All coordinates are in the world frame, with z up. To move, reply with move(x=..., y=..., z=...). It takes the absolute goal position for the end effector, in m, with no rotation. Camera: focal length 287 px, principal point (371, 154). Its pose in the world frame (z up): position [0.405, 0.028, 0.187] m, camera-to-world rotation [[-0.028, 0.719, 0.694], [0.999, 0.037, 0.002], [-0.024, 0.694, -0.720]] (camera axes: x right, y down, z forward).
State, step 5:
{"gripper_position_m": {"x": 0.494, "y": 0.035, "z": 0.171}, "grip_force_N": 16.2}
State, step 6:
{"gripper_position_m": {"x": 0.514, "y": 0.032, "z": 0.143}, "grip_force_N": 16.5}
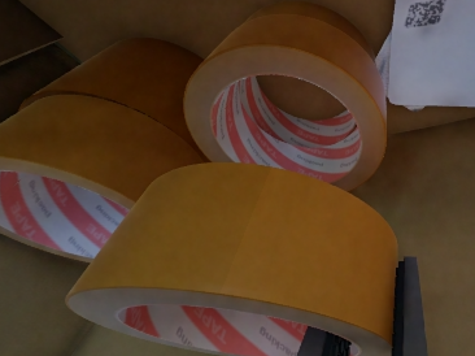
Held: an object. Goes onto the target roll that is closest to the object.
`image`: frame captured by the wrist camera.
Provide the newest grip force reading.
16.5 N

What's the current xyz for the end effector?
{"x": 0.514, "y": 0.032, "z": 0.143}

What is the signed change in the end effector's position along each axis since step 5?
{"x": 0.020, "y": -0.003, "z": -0.028}

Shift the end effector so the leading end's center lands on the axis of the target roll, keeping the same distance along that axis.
move(x=0.503, y=0.027, z=0.143)
